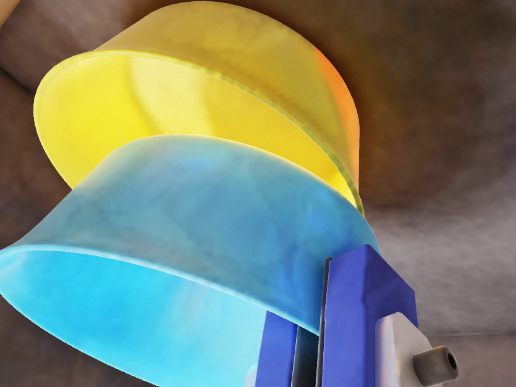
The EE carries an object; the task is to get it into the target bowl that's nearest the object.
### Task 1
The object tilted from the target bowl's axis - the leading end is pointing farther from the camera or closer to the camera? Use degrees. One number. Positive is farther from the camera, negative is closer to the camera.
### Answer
-1

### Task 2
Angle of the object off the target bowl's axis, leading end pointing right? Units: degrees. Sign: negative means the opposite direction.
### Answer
-2

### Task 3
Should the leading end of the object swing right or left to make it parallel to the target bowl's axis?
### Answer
Right

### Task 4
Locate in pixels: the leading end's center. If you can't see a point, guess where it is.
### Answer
[238, 225]

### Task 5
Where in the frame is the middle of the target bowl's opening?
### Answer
[193, 192]

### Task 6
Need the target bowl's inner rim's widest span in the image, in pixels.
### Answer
344 px

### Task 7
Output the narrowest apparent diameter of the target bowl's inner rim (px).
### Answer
183 px

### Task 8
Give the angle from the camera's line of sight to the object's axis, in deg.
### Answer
62°

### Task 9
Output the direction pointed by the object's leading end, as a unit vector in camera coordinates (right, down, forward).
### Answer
[0.27, -0.76, 0.59]

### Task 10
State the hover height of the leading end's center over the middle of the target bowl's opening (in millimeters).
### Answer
5 mm

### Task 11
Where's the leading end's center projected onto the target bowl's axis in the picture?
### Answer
[188, 202]

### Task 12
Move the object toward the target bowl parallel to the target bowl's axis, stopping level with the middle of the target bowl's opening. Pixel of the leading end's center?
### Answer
[243, 214]

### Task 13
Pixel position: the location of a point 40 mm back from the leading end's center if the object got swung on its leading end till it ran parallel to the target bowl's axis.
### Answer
[190, 336]

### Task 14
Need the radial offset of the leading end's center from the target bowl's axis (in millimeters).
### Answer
19 mm

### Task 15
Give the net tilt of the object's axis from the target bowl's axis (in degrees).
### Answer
3°
